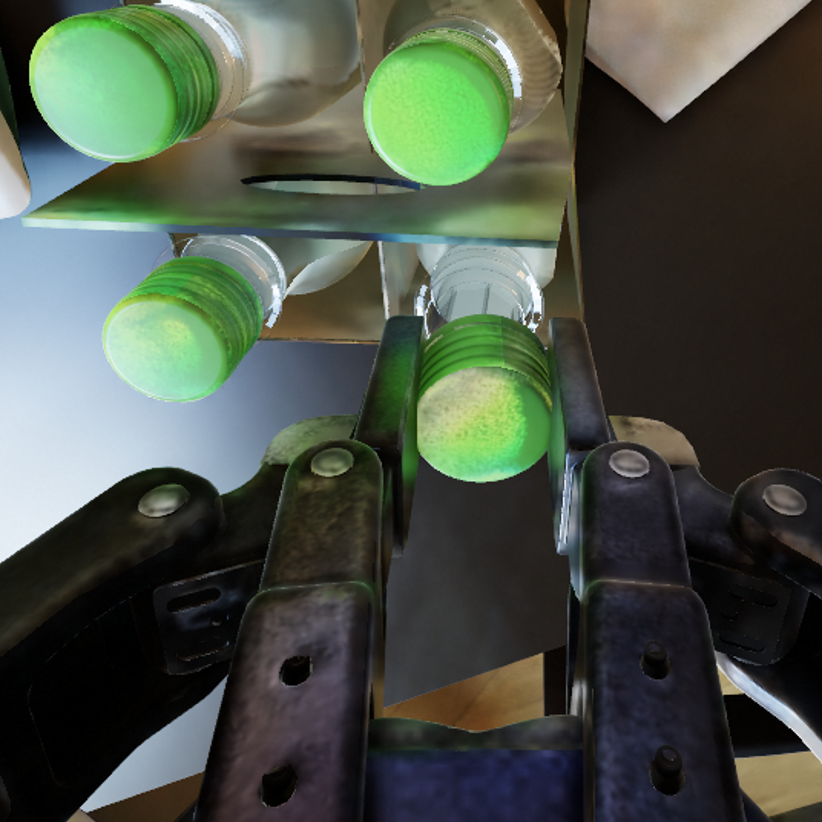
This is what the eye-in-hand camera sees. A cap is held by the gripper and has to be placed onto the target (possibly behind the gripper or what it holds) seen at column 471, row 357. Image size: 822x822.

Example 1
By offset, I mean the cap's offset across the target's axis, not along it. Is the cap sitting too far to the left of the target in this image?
No

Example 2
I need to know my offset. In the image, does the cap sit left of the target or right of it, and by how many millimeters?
Right of it, 2.6 mm

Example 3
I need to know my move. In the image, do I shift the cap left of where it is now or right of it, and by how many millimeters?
Left of it, 2.6 mm

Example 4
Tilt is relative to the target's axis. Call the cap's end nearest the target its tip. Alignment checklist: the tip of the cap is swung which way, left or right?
left

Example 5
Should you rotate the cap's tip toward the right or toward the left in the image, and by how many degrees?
Toward the right, 5°
